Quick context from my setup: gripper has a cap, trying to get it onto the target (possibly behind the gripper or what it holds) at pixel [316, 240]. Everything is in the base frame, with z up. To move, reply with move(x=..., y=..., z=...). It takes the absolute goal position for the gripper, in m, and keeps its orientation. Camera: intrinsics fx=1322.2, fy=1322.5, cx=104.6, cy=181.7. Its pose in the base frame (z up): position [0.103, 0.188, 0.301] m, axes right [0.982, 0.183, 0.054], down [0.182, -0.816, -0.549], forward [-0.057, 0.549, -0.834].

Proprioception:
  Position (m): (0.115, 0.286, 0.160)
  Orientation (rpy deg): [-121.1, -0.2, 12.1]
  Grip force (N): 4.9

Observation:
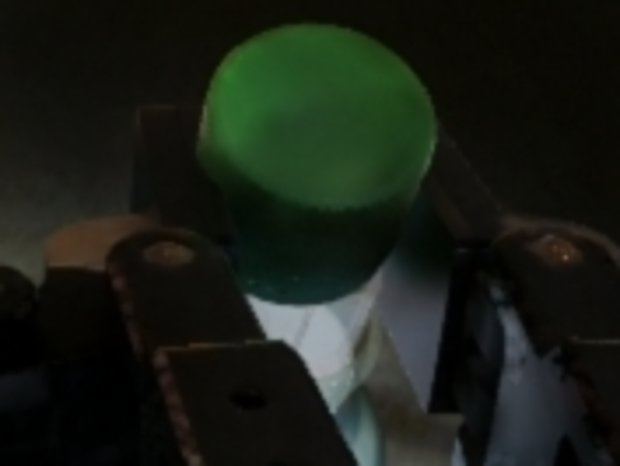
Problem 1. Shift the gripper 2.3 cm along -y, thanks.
move(x=0.115, y=0.263, z=0.160)
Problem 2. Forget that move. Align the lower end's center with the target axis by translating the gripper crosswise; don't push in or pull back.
move(x=0.119, y=0.285, z=0.160)
